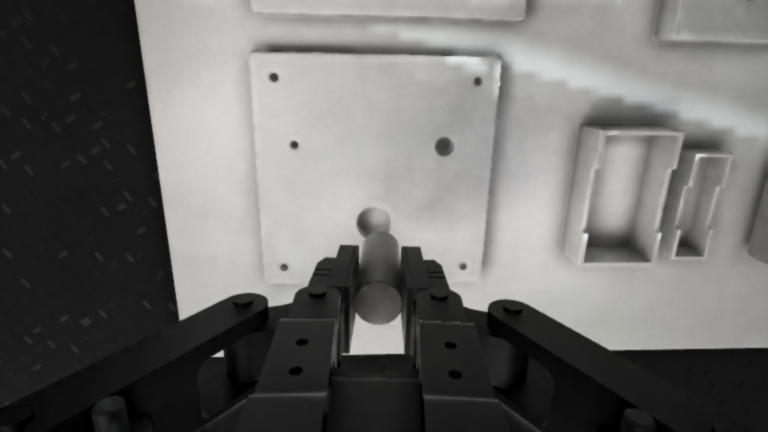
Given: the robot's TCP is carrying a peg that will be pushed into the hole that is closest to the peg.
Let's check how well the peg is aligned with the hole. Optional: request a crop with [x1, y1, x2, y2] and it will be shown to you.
[300, 180, 470, 350]
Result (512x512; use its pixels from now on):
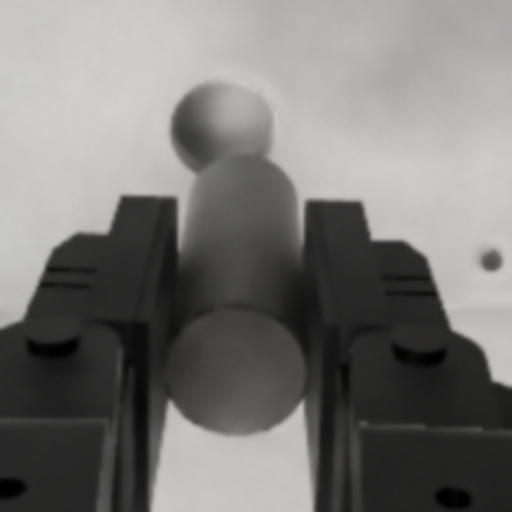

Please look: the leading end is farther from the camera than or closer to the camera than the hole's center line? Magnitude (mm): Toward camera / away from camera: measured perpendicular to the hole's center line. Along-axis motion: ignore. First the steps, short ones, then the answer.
Leading end at [242, 206], hole at [224, 130]
Gap along the axis ≈ 25.5 mm
Pushed straight in, it lands at [235, 147]
Its miss has a component of 18.2 px farther from the camera
Scale that way ≈ 5.81 px/mm
Offset = 18.2 / 5.81 = 3.1 mm
So: farther, 3.1 mm

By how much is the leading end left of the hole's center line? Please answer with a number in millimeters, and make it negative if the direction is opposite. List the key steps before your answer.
Leading end at [242, 206], hole at [224, 130]
Gap along the axis ≈ 25.5 mm
Pushed straight in, it lands at [235, 147]
Its miss has a component of 9.4 px right
Scale that way ≈ 6.15 px/mm
Offset = 9.4 / 6.15 = 1.5 mm
So: -1.5
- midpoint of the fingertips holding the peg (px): [239, 295]
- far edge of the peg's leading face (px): [248, 257]
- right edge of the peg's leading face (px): [298, 200]
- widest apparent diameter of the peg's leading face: 112 px
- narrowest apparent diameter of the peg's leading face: 104 px
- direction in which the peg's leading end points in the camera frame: [0.01, -0.29, 0.96]
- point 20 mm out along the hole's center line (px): [228, 173]
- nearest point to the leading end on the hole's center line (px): [229, 187]
